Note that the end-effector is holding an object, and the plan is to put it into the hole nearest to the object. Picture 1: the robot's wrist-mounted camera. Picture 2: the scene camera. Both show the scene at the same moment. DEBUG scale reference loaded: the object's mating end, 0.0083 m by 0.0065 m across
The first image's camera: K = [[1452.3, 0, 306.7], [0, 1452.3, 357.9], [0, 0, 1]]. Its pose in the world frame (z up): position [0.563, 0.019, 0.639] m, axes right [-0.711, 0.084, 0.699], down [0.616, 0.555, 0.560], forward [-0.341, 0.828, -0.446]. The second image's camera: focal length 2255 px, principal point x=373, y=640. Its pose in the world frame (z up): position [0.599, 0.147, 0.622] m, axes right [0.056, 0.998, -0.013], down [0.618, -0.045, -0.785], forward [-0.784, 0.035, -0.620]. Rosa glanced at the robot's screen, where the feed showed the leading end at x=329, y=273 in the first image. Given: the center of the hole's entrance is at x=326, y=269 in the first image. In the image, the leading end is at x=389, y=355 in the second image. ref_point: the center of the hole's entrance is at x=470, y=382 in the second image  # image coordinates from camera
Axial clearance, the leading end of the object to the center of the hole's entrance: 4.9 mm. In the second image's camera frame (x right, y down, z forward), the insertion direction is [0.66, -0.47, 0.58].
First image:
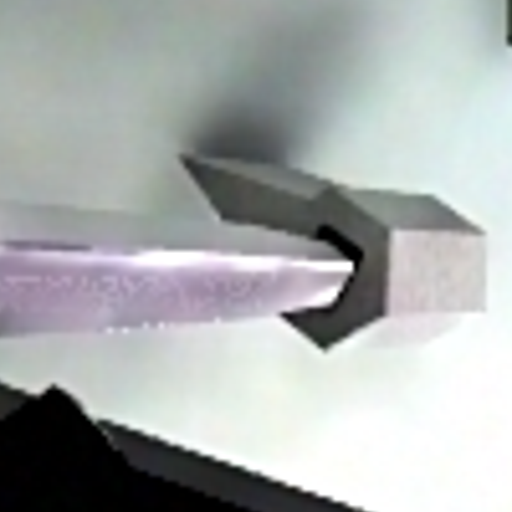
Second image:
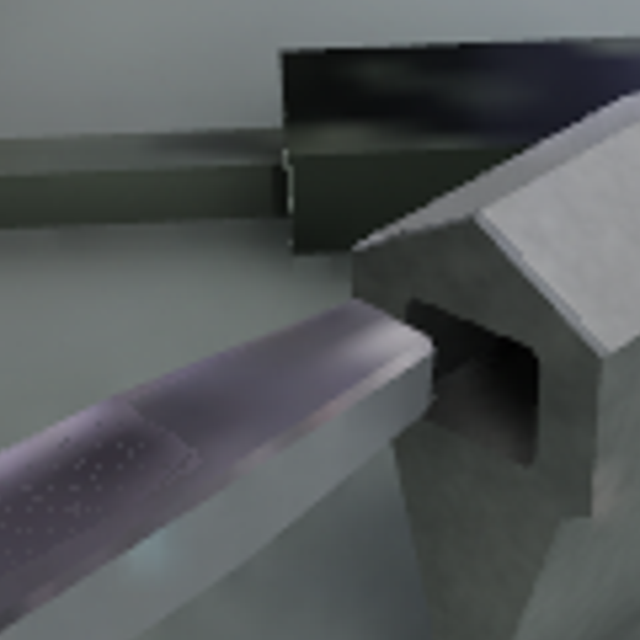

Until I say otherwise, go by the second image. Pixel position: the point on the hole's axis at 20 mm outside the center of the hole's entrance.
x=207, y=548
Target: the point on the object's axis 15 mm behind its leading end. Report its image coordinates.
x=182, y=477
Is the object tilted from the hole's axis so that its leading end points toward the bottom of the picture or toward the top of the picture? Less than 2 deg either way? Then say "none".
none
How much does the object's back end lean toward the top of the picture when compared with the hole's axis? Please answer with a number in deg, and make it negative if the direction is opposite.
0
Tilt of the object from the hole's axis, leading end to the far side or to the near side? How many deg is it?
0 deg
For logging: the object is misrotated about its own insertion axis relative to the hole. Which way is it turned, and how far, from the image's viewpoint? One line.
clockwise 7 degrees
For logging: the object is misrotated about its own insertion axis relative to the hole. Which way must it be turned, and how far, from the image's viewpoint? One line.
counterclockwise 7 degrees
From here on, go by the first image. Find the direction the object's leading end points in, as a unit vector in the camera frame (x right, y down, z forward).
[0.56, -0.04, 0.83]
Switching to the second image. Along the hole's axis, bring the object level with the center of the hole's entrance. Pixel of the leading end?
x=449, y=318
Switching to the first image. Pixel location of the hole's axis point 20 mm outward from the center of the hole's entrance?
x=224, y=268
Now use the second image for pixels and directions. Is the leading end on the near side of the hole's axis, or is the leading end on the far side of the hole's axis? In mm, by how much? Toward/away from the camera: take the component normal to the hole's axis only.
1 mm to the near side
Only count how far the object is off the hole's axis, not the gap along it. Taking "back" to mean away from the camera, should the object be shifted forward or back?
back
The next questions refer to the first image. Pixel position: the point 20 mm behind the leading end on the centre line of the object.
x=224, y=272
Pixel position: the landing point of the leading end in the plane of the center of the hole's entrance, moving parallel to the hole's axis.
x=351, y=273
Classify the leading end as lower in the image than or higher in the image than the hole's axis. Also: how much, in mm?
1 mm lower
